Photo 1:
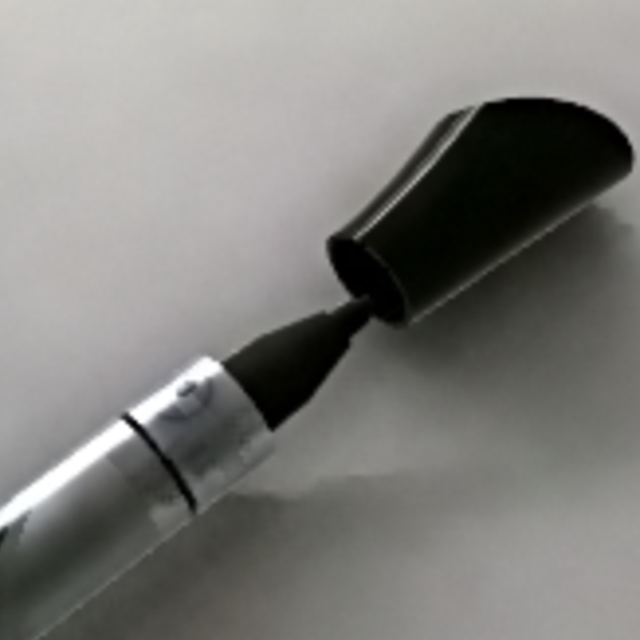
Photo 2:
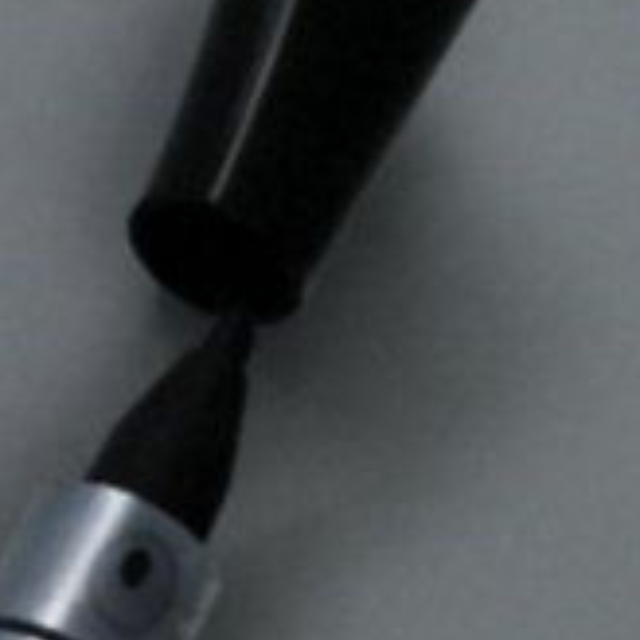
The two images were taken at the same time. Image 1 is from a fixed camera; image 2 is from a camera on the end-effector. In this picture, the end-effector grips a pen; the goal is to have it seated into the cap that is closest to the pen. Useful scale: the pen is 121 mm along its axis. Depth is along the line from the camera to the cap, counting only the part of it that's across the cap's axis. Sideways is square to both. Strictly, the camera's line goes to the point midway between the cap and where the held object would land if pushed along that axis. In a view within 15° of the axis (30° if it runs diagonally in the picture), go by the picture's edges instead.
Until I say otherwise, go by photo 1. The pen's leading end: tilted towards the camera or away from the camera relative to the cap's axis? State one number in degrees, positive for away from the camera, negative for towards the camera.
1
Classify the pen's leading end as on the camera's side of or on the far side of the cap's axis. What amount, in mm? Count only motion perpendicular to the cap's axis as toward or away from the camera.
camera's side, 3 mm
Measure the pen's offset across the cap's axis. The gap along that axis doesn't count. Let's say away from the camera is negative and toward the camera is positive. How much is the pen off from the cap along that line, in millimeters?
+3 mm
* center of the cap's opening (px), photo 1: (368, 281)
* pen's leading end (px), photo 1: (372, 300)
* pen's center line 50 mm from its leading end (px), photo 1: (67, 531)
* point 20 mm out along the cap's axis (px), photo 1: (254, 365)
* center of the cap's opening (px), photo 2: (214, 260)
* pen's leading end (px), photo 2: (246, 308)
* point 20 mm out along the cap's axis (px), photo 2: (109, 451)
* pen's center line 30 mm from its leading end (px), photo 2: (91, 611)
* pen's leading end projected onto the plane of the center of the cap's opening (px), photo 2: (259, 283)
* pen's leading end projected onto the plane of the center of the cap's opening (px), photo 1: (388, 289)
